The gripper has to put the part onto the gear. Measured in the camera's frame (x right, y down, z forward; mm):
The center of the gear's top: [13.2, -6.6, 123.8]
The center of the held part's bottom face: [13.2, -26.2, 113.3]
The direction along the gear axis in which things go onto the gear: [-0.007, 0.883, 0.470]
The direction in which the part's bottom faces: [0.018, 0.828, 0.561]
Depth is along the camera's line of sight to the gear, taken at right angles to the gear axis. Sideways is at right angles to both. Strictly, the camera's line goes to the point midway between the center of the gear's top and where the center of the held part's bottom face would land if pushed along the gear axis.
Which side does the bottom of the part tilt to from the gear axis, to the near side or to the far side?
far side

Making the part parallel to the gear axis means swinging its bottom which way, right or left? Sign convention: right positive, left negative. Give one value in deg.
-0.7

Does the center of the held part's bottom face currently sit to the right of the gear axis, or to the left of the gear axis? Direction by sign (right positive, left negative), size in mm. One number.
-0.2
